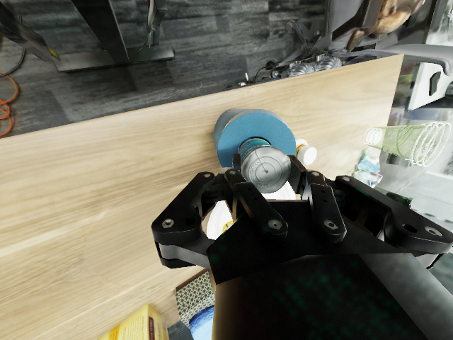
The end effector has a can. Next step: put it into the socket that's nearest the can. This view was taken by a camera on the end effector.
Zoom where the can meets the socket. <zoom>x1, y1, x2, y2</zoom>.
<zoom>200, 80, 320, 200</zoom>
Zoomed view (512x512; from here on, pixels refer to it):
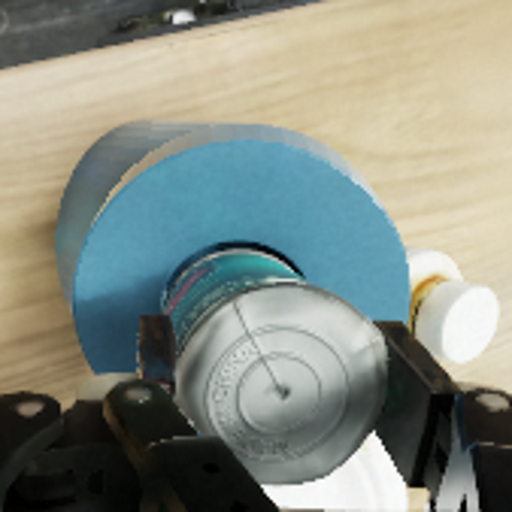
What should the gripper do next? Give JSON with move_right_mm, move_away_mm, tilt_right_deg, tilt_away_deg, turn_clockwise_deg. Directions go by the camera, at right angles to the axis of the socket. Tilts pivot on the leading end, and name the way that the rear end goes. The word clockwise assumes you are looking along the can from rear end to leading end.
{"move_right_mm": -0.1, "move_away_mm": 0.8, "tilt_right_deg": -8, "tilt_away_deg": 12, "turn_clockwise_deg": 0}
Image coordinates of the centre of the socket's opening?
(235, 312)
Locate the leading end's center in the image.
(235, 325)
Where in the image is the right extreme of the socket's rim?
(312, 309)
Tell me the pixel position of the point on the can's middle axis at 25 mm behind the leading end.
(249, 347)
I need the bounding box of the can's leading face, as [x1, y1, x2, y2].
[159, 248, 312, 397]
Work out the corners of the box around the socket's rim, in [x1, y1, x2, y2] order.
[160, 241, 312, 377]
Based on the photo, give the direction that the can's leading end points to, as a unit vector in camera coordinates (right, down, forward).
[0.02, -0.30, 0.95]
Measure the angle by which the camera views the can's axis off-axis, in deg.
15
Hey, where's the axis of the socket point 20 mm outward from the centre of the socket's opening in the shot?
(235, 341)
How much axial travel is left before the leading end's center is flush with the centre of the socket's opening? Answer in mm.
11.2 mm
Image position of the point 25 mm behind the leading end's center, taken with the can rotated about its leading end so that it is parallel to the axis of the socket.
(236, 366)
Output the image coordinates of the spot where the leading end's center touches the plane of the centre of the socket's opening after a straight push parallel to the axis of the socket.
(235, 310)
